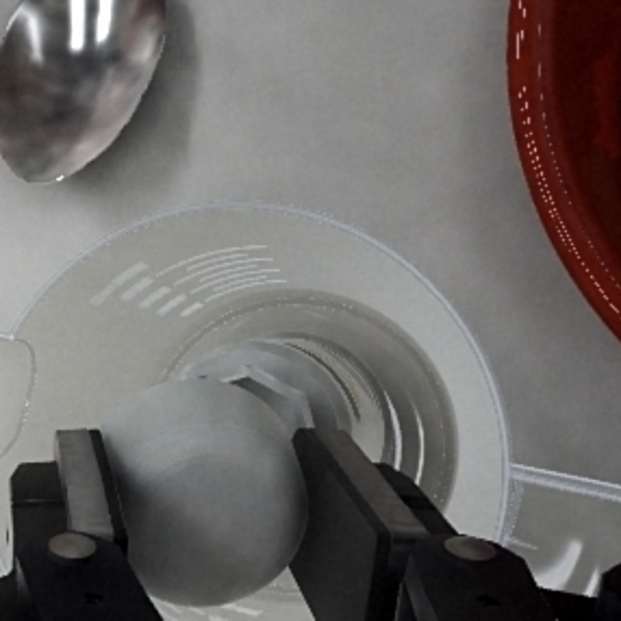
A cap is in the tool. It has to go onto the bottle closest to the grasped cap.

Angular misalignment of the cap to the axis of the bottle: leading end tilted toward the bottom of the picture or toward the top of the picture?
Up
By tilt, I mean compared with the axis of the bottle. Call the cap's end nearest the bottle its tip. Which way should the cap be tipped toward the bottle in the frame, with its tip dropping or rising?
dropping
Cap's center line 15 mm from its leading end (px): [207, 523]
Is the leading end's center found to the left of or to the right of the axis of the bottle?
Left
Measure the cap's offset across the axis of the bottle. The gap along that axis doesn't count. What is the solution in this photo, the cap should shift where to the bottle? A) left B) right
B
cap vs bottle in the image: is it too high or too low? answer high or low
low
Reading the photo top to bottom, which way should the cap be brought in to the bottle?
Toward the top
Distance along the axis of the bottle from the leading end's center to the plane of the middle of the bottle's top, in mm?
Hard to tell when looking along the axis: about 8 to 29 mm. A side view would settle it.
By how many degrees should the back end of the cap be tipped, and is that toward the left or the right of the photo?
21°, toward the left.
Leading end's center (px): [188, 479]
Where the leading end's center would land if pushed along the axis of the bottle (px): [221, 470]
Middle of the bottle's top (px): [233, 441]
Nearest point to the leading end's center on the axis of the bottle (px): [202, 447]
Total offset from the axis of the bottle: 5.3 mm
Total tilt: 30°
